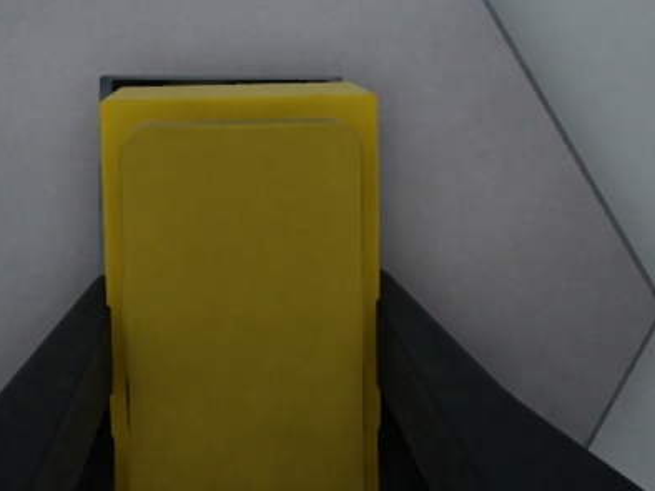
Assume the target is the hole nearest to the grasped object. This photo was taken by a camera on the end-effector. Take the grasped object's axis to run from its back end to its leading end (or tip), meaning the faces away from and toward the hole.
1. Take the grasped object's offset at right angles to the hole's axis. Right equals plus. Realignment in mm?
-2.8 mm
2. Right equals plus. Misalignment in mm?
2.8 mm
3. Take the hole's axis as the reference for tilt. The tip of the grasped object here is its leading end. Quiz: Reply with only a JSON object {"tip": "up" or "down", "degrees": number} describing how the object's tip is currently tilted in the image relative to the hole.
{"tip": "up", "degrees": 6}
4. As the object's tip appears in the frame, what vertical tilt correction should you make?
Tip tilted down
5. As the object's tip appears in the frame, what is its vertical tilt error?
Tip tilted up
